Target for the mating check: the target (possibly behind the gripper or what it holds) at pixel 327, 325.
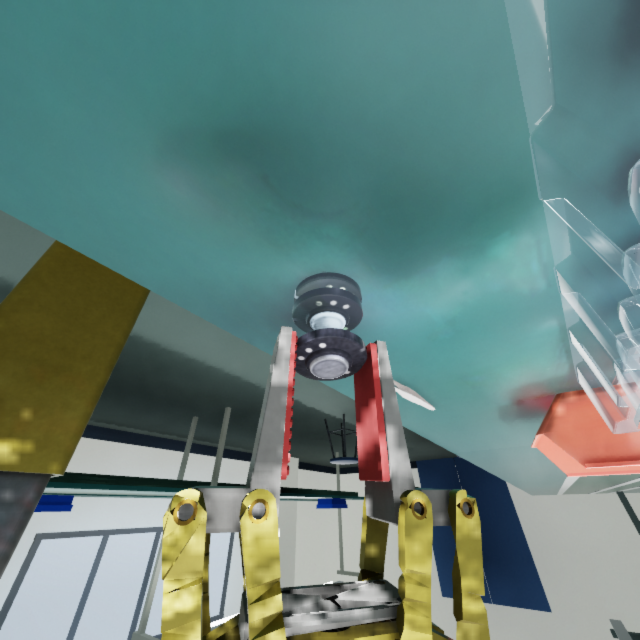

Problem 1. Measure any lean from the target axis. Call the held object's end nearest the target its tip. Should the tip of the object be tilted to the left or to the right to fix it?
The tip should be tilted to the right.
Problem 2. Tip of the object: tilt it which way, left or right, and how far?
2° to the right
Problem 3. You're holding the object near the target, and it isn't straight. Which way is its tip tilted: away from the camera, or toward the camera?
away
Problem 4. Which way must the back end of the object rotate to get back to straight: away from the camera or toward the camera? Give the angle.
Away from the camera, 8°
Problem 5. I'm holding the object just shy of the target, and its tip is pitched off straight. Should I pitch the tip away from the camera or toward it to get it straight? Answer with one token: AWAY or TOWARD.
TOWARD
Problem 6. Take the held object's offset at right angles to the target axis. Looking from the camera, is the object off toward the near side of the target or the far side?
Far side
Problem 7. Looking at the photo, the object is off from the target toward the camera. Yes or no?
No
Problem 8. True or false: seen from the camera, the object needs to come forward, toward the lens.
True
